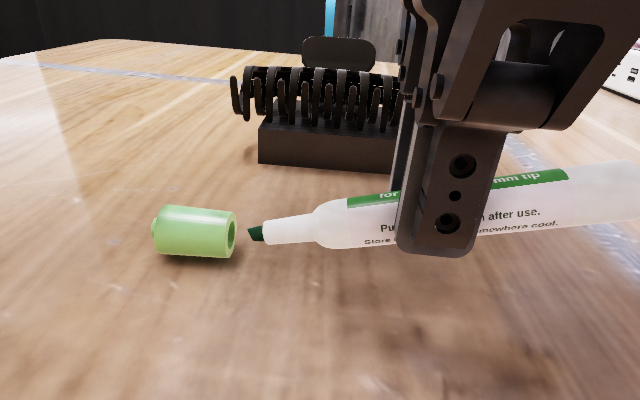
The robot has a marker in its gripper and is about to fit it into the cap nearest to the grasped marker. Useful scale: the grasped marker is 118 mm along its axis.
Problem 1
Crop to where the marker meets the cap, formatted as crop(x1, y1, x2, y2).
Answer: crop(190, 140, 350, 300)
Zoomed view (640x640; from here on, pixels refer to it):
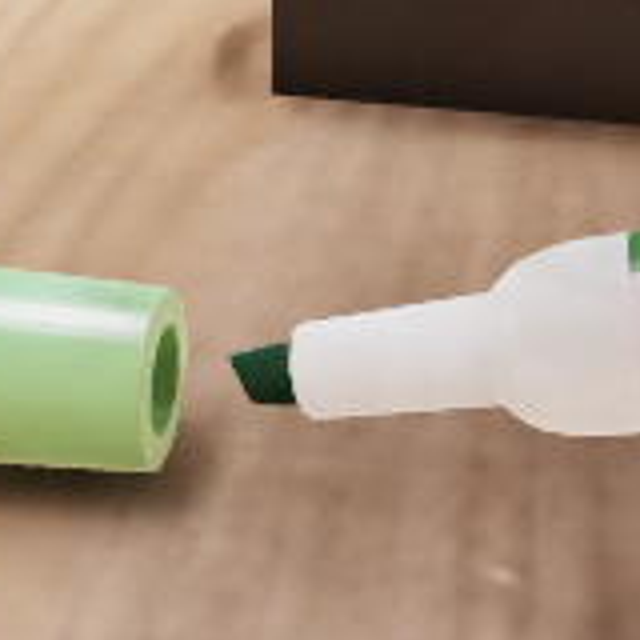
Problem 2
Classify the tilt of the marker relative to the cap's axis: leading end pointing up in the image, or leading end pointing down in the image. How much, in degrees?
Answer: down, 12°
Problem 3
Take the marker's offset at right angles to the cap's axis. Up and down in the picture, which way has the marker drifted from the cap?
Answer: Up
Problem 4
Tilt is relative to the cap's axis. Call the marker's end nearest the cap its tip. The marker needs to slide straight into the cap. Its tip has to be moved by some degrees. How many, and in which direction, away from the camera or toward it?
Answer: 8 degrees, toward the camera.
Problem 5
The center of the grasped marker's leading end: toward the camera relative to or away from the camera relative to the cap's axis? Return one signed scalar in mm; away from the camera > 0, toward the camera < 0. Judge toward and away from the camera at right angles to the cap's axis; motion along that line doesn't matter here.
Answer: -2
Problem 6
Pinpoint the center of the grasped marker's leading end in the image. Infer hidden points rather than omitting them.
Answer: (227, 371)
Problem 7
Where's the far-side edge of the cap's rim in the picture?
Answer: (177, 380)
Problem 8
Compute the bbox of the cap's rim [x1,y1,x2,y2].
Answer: [150, 323, 178, 436]
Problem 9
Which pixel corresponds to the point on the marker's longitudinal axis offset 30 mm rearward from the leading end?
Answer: (580, 329)
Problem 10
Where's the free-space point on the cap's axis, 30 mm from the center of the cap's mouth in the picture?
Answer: (516, 412)
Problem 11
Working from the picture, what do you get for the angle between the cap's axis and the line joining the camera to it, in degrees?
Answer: 77°
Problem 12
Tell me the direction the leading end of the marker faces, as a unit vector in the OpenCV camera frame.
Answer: [-0.98, 0.13, 0.14]
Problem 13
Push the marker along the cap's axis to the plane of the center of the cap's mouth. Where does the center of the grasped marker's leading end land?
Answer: (162, 365)
